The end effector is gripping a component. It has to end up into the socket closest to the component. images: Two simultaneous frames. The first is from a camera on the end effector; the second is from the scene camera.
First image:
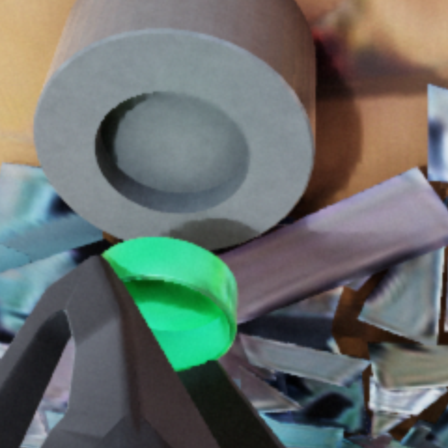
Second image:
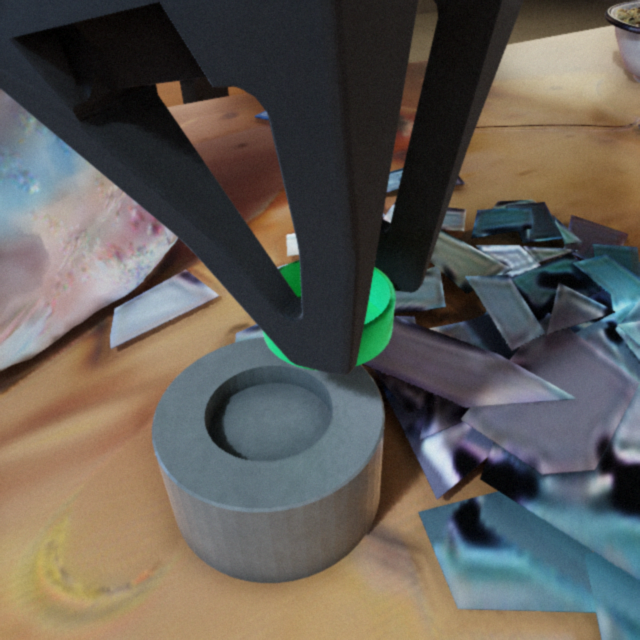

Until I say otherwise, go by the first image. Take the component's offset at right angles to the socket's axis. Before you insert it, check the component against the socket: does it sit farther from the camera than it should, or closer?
Farther
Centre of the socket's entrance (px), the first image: (171, 157)
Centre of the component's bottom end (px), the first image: (164, 284)
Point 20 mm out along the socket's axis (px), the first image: (158, 228)
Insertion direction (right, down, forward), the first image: [0.12, -0.78, 0.61]
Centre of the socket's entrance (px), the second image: (268, 409)
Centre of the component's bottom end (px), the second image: (327, 330)
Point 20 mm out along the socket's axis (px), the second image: (261, 347)
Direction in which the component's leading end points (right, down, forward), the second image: [0.03, 0.78, 0.62]
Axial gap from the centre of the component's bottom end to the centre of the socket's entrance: 20 mm
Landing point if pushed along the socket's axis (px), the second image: (329, 391)
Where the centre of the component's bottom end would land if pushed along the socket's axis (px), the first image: (176, 214)

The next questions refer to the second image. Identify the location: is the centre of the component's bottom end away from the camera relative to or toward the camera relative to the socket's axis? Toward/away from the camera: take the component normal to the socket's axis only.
Away

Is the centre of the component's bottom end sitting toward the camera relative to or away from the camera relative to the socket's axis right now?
Away
